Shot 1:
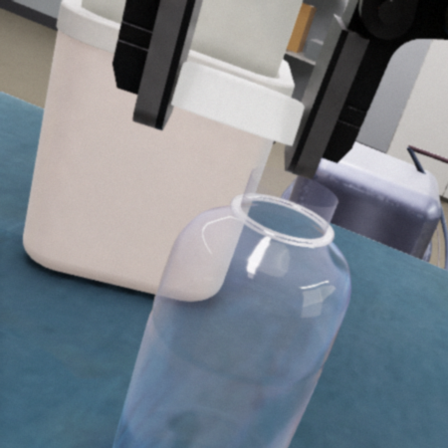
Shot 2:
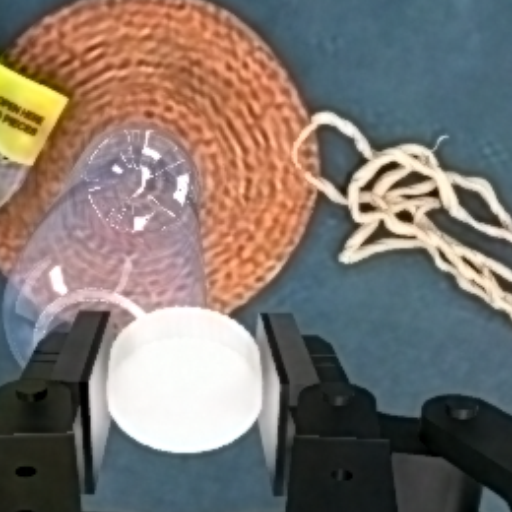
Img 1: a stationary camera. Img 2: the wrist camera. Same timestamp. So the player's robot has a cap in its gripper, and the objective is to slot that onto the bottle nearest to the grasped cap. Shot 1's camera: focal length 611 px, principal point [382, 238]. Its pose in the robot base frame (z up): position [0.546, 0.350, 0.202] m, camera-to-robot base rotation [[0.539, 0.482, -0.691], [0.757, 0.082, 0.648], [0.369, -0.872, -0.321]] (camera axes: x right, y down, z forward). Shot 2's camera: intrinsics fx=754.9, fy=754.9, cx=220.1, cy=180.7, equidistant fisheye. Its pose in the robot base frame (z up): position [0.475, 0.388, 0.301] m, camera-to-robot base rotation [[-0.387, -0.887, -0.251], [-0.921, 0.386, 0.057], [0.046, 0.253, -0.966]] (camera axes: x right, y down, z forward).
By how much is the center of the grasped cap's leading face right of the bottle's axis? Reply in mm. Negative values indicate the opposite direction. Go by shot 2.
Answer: 20.1

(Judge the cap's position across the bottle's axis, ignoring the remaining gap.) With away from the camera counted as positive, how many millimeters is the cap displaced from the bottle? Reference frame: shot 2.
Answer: -10.4 mm

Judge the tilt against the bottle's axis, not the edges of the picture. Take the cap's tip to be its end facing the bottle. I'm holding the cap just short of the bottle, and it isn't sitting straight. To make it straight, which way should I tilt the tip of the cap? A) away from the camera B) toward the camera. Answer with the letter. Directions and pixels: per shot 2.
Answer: A

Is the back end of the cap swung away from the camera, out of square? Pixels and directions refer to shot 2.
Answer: Yes
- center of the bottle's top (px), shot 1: [284, 217]
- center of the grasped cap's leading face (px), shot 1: [232, 125]
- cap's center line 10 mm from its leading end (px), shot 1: [244, 86]
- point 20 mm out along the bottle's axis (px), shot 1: [307, 152]
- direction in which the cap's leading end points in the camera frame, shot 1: [-0.33, 0.94, 0.12]
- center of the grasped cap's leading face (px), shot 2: [185, 366]
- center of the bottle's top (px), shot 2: [95, 348]
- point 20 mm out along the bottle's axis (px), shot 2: [85, 390]
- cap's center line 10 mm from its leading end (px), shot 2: [184, 399]
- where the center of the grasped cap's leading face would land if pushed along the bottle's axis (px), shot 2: [184, 320]
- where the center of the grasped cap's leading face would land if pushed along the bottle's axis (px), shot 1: [207, 205]
